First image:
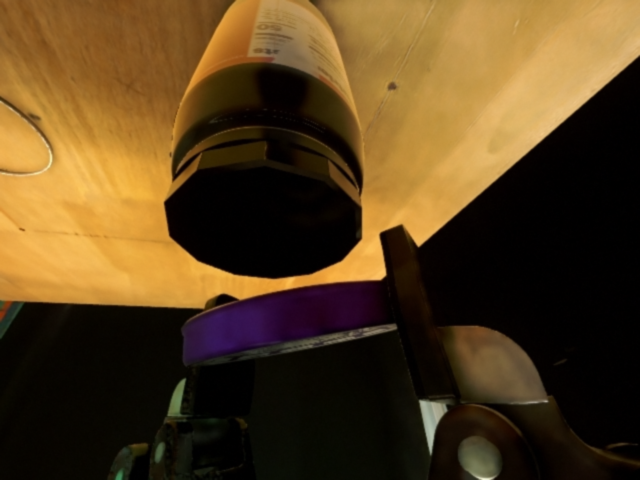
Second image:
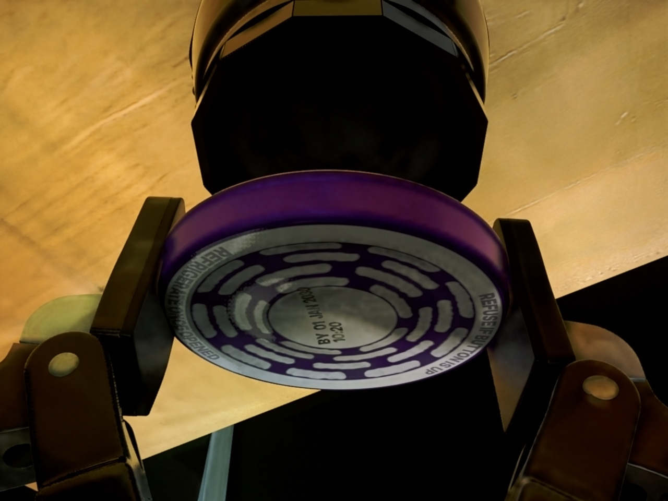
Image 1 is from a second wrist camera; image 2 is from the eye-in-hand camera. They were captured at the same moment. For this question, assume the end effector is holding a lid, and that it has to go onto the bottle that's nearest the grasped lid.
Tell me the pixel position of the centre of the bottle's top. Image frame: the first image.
[271, 237]
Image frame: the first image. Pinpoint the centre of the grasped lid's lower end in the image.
[303, 313]
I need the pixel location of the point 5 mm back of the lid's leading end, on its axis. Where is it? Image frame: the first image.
[305, 330]
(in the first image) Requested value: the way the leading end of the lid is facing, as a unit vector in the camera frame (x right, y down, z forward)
[-0.18, -0.89, 0.42]
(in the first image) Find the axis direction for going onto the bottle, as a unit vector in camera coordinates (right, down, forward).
[-0.07, -0.82, 0.57]
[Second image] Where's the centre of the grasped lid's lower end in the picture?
[333, 282]
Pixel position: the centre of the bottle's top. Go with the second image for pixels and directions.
[339, 155]
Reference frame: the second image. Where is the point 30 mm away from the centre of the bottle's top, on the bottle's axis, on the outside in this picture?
[339, 259]
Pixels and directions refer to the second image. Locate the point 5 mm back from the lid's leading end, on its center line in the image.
[333, 304]
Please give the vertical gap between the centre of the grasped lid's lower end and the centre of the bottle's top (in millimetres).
20.7
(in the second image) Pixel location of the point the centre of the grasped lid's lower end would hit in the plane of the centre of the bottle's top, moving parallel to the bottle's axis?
[334, 214]
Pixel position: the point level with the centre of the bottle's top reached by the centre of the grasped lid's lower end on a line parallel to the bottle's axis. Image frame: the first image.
[301, 257]
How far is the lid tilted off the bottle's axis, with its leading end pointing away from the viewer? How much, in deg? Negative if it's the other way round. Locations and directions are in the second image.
-11
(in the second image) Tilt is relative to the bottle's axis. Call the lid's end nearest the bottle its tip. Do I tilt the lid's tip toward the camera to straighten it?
No.
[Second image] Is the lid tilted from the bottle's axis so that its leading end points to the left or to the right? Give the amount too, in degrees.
1° right
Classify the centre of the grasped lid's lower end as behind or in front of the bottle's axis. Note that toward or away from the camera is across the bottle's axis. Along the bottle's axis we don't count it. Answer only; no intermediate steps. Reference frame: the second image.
Behind
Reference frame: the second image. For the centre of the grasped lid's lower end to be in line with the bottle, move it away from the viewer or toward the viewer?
Toward
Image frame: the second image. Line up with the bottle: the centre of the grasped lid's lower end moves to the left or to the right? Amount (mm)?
1.1 mm right
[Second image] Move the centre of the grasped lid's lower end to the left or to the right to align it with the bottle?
Right
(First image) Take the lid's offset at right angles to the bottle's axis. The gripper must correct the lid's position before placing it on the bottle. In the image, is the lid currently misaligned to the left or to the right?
To the right
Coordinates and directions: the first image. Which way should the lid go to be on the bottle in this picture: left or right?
left
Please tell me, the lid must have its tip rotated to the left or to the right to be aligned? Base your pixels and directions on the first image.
To the right.
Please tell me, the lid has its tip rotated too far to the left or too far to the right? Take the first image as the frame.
Too far to the left.
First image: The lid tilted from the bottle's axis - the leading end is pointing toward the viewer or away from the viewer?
Toward
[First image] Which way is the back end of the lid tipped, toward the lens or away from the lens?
Away from the lens
